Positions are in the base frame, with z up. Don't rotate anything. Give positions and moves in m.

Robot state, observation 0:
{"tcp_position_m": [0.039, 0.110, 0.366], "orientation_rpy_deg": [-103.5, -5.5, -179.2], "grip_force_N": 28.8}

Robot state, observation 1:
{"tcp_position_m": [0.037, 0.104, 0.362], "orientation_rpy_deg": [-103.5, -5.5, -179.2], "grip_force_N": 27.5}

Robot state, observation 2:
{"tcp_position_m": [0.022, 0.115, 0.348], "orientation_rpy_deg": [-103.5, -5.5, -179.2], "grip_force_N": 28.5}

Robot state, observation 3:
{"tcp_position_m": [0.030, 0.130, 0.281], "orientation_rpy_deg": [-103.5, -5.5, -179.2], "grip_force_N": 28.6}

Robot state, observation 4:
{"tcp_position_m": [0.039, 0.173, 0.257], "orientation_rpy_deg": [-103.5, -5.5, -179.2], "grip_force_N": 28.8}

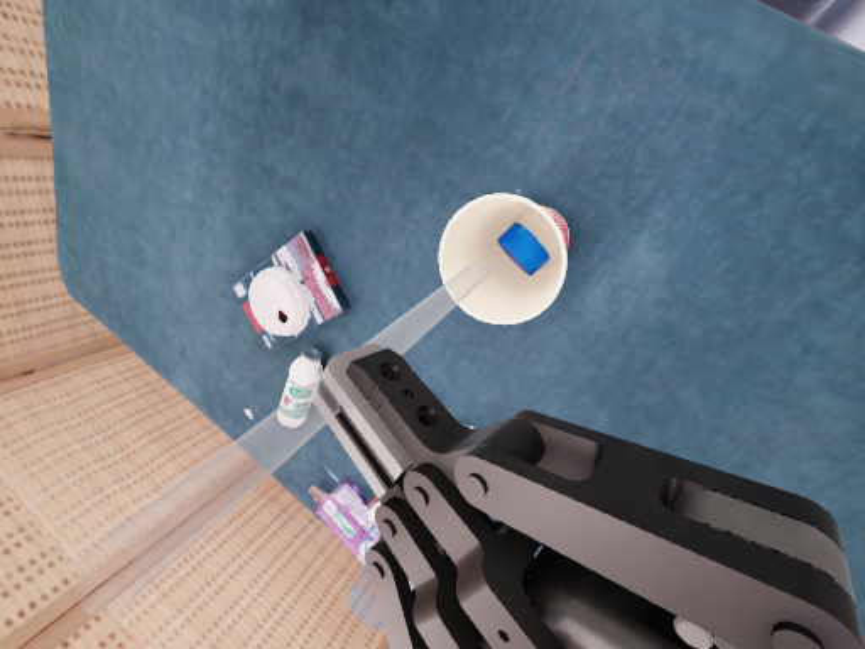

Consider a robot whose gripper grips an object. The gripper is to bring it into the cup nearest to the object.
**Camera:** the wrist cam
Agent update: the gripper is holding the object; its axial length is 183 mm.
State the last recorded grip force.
28.8 N

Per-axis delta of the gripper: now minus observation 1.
[0.002, 0.069, -0.105]
